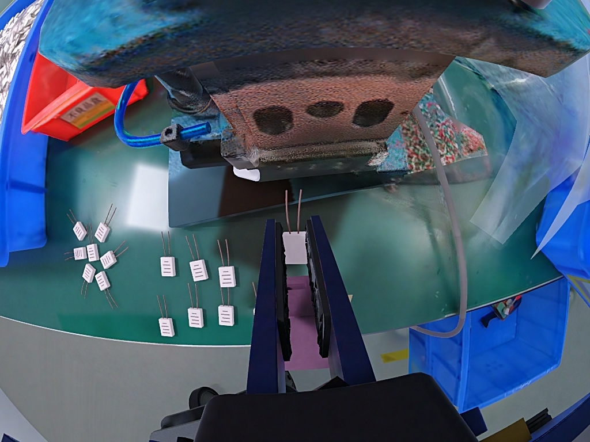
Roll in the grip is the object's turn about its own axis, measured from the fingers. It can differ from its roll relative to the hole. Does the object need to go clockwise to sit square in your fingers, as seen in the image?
No
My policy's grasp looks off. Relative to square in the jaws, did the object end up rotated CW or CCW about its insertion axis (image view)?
CW
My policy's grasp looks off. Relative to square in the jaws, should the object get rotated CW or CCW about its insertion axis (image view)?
CCW
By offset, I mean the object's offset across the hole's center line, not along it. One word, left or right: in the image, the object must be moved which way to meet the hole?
left
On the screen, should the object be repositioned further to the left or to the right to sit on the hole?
It should be repositioned further to the left.
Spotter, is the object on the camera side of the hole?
Yes
